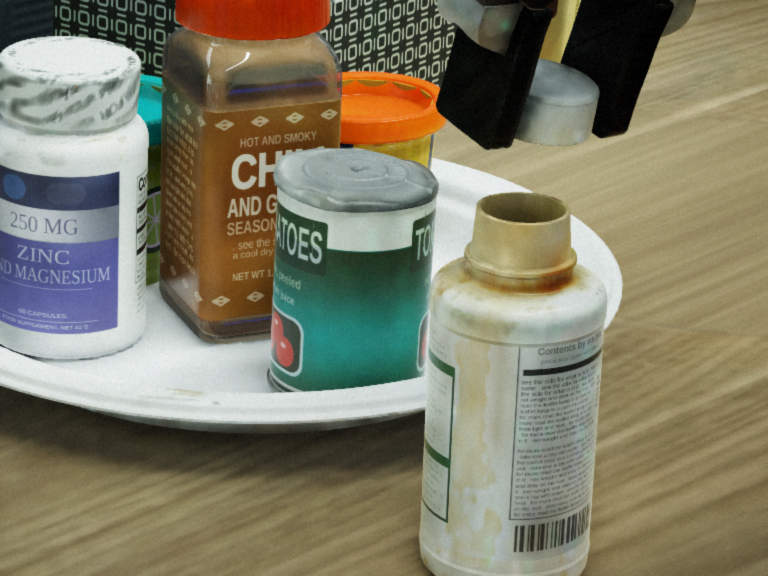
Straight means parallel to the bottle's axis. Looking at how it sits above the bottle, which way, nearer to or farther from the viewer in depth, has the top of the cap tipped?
Toward the viewer

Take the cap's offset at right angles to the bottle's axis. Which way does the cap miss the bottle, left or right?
right

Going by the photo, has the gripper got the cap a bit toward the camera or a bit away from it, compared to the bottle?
A bit away from the camera, 8.7 mm.

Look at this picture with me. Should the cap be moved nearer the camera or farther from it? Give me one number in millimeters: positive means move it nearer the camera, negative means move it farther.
+8.7 mm

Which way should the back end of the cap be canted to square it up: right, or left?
It should be canted left.

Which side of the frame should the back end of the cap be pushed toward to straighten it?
Left
